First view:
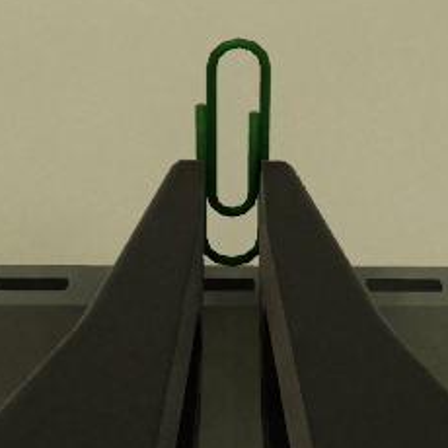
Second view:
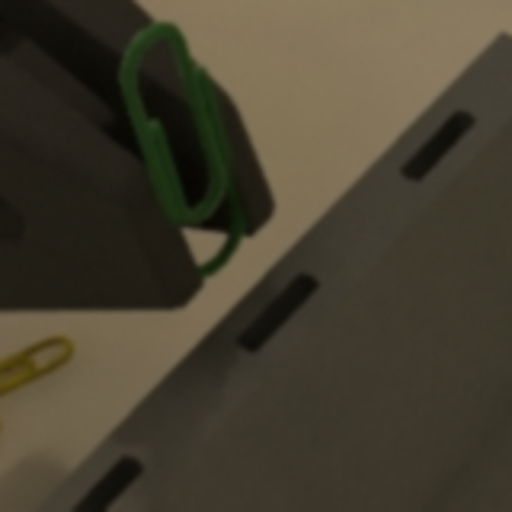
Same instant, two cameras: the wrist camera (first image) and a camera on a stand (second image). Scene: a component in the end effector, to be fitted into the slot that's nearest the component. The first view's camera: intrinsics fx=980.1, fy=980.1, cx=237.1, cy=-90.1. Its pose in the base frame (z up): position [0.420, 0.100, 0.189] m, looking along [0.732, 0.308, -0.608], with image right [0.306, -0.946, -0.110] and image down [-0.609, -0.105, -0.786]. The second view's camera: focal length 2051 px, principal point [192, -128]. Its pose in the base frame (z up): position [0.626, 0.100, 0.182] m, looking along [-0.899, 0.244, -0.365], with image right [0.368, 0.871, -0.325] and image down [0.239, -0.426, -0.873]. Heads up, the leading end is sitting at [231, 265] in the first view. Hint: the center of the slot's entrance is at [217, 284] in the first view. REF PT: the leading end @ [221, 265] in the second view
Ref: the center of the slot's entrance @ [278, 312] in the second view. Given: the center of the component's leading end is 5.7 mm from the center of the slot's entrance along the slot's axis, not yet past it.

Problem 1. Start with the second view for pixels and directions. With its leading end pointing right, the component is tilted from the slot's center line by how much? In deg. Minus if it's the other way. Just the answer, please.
+1.3
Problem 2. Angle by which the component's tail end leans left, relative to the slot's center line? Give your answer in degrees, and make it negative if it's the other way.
+1.3
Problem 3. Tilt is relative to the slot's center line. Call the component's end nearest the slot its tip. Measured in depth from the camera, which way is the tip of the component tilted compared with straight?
Toward the camera
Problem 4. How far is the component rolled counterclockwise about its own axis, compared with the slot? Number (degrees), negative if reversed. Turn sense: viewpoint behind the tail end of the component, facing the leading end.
+1.3
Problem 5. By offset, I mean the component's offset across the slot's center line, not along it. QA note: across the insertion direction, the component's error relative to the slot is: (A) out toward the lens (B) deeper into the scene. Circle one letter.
B
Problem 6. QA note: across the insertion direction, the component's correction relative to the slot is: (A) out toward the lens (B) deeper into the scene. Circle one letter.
A
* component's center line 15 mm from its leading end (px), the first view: [232, 154]
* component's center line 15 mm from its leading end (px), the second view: [186, 149]
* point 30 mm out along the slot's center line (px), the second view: [222, 83]
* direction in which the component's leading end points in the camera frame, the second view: [0.20, 0.74, 0.64]
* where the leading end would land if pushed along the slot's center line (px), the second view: [232, 304]
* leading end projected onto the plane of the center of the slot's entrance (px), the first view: [231, 306]
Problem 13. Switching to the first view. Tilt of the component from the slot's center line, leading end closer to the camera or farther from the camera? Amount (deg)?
2.2° farther
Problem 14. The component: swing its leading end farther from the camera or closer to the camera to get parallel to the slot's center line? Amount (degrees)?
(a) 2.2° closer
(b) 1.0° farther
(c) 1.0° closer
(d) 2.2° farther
a
